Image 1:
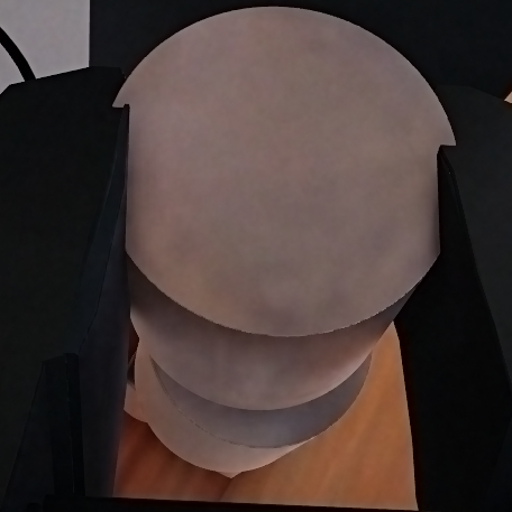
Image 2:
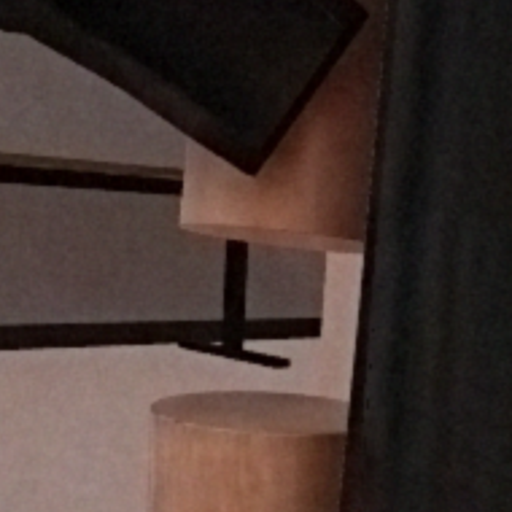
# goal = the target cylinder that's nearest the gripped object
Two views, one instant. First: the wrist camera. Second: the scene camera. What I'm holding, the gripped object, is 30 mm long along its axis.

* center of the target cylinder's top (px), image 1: (262, 326)
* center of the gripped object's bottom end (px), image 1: (258, 271)
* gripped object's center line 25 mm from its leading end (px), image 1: (276, 180)
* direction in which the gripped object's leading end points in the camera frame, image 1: [-0.05, 0.48, 0.87]
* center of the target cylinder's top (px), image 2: (269, 410)
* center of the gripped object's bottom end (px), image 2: (295, 240)
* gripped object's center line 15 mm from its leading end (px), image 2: (308, 119)
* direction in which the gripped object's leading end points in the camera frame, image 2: [-0.11, 0.99, 0.06]
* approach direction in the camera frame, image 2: [-0.07, 0.98, 0.16]
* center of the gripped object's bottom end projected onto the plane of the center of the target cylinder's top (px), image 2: (286, 406)
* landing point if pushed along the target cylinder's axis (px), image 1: (230, 317)
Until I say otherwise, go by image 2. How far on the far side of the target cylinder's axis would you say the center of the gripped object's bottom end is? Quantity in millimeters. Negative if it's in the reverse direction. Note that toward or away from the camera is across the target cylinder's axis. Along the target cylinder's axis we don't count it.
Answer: 3.6
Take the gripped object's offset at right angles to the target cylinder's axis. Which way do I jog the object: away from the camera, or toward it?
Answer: toward
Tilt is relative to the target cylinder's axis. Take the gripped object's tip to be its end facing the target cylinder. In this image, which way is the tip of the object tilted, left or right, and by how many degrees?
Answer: Left, 3 degrees
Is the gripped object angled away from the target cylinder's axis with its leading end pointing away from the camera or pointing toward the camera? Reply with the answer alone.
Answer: toward
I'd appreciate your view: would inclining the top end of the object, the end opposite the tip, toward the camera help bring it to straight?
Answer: Yes
